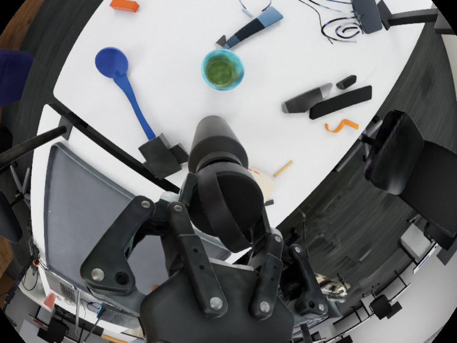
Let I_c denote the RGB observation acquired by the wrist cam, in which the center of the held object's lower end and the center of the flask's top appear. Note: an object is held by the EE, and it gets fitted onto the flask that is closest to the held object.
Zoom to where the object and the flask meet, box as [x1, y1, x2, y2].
[140, 100, 320, 280]
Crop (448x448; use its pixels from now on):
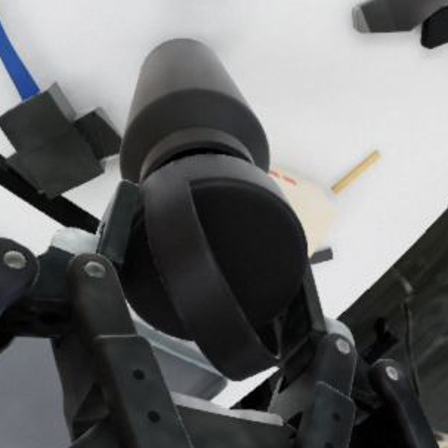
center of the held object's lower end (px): [207, 235]
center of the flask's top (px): [201, 200]
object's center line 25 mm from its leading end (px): [215, 275]
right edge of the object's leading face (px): [291, 219]
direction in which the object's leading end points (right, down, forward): [-0.12, -0.37, 0.92]
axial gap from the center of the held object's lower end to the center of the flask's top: 31.0 mm
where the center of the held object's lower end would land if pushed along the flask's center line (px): [200, 194]
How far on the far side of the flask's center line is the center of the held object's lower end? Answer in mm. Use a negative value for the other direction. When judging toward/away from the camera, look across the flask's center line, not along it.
-2.6
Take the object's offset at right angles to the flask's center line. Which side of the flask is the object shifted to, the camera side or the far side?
The camera side, 2.6 mm.
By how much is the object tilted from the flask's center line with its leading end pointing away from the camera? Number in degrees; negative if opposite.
3
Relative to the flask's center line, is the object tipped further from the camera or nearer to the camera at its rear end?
nearer
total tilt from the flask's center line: 4°
